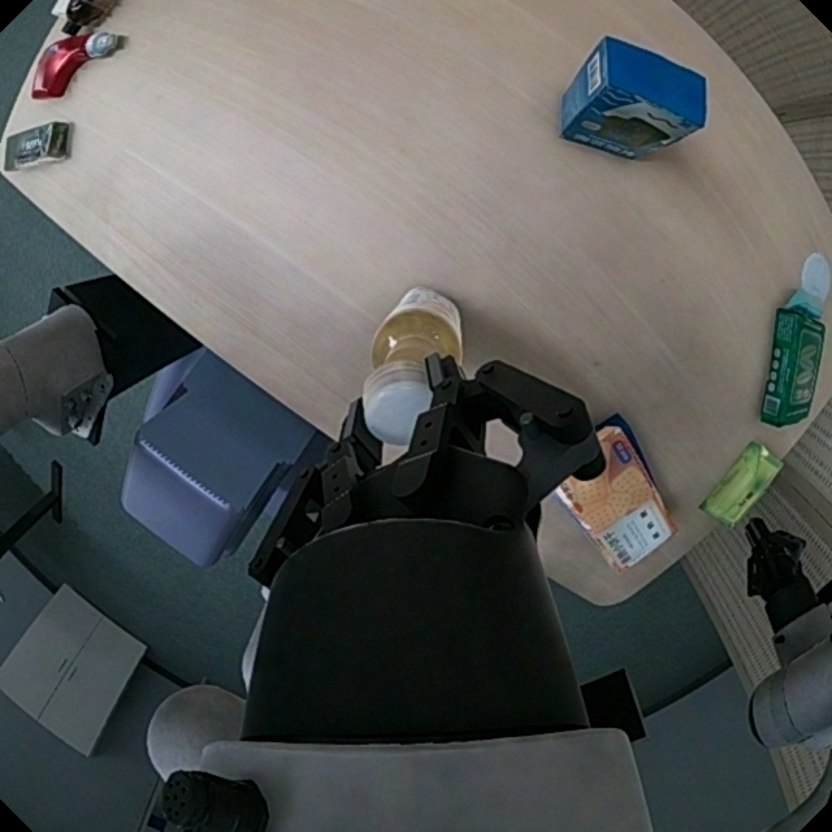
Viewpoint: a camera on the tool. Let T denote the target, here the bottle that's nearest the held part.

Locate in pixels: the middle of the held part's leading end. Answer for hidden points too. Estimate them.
(401, 392)
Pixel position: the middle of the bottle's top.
(411, 376)
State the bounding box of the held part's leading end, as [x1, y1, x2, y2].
[362, 358, 441, 422]
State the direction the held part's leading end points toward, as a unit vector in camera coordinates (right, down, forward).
[-0.13, -0.64, 0.76]
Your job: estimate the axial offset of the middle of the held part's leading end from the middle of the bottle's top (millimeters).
27.8 mm
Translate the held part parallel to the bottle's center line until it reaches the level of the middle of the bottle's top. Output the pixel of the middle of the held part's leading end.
(406, 375)
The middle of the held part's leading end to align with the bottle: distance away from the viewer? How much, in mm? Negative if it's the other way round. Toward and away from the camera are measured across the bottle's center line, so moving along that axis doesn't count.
0.0
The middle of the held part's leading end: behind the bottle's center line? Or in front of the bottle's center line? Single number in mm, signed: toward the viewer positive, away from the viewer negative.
0.0
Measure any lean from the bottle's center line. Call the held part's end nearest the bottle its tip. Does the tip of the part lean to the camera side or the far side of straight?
It leans to the camera side, by 12°.
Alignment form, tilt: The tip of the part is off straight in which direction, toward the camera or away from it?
The tip is off straight by 12° toward the camera.
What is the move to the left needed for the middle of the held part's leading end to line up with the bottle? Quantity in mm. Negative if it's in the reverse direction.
-2.6
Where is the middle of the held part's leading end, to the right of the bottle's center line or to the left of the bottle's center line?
left
